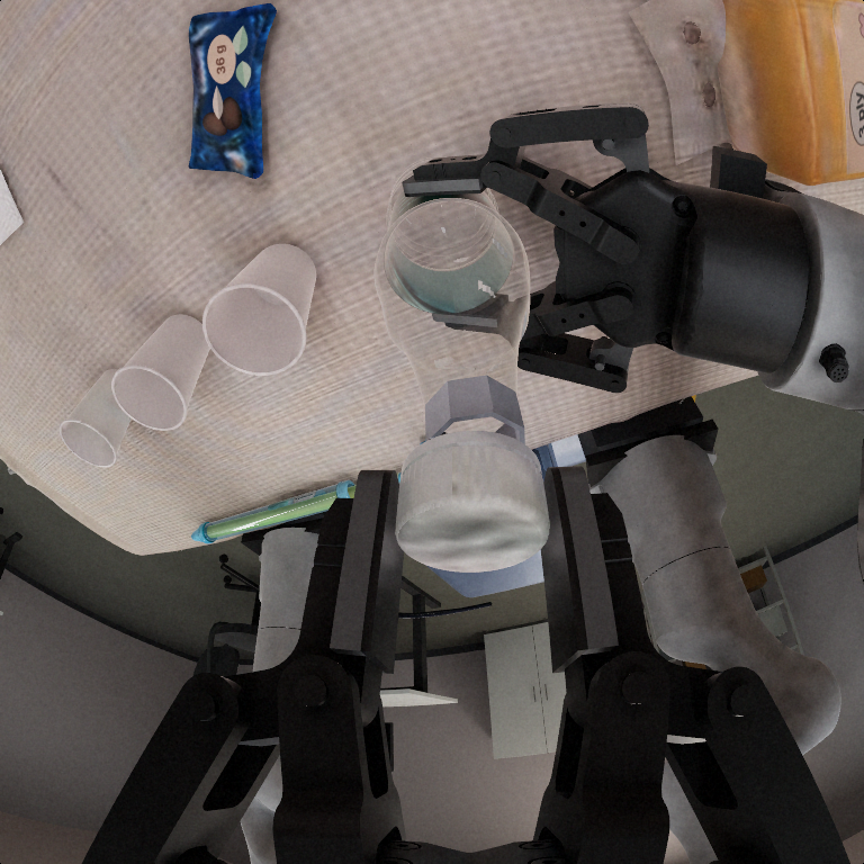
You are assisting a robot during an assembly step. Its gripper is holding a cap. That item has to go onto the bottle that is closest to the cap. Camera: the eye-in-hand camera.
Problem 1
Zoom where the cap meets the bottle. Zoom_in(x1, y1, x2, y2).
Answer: zoom_in(350, 350, 600, 600)
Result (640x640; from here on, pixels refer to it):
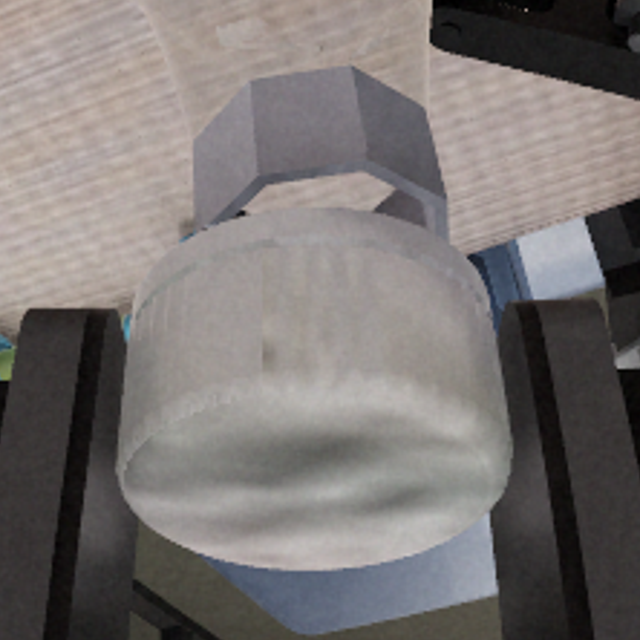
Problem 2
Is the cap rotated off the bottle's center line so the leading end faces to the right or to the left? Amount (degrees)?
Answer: right, 4°
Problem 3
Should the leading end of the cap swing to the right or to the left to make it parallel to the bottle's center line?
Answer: left
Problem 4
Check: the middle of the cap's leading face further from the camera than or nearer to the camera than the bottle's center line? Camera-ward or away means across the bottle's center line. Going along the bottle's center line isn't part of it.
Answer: nearer
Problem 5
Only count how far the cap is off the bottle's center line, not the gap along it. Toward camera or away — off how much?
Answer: 5.3 mm toward the camera.
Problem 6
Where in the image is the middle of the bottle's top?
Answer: [327, 254]
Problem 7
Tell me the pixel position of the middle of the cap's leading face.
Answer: [311, 326]
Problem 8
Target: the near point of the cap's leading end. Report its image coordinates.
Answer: [294, 205]
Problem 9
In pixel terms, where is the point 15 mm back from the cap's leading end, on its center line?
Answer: [314, 478]
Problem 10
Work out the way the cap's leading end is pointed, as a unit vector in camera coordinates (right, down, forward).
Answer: [0.03, -0.74, 0.67]
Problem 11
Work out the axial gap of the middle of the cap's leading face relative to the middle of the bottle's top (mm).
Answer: 12.3 mm
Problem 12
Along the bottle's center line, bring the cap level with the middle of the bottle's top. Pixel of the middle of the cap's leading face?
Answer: [299, 221]
